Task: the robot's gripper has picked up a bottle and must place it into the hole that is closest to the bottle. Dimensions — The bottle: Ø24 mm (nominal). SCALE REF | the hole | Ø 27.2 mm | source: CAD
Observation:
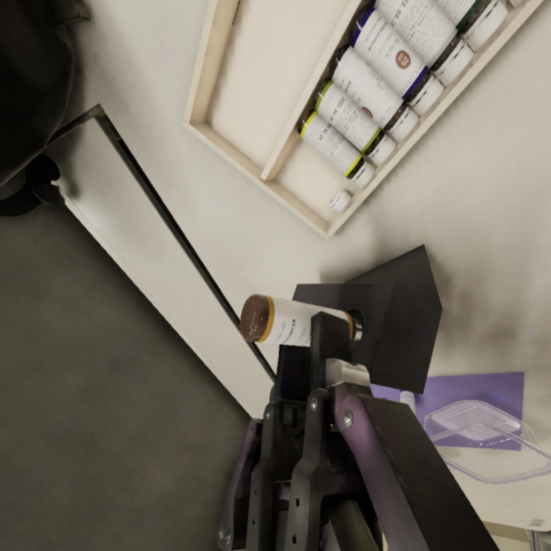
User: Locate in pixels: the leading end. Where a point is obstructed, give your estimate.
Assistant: (351, 331)

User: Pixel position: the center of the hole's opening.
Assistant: (350, 326)

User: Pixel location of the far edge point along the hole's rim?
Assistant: (340, 322)

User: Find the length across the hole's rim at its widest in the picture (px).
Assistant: 37 px

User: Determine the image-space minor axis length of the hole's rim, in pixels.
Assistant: 24 px

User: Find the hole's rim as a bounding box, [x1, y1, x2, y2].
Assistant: [338, 308, 363, 344]

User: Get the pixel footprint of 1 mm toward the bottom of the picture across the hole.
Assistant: 1.3

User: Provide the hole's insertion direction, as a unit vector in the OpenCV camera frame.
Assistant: [0.81, 0.33, 0.49]

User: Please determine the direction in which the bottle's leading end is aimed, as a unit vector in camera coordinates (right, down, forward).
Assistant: [0.79, 0.20, 0.58]

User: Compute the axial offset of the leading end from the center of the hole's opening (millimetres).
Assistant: 11.9 mm

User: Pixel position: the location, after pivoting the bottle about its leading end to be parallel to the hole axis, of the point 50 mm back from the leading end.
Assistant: (286, 309)

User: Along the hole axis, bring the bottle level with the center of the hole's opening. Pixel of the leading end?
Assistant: (364, 335)

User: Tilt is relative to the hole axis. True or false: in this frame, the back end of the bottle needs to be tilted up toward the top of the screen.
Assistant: True

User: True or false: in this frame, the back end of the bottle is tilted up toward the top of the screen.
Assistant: False

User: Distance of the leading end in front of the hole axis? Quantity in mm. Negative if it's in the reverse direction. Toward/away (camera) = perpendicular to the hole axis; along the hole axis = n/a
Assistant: 17.0

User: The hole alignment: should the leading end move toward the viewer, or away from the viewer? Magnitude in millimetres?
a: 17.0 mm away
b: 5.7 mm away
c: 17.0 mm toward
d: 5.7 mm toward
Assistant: a

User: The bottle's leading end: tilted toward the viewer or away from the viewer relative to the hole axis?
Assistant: Away

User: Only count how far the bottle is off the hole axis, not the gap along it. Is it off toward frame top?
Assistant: No

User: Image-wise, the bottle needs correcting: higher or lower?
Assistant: Higher
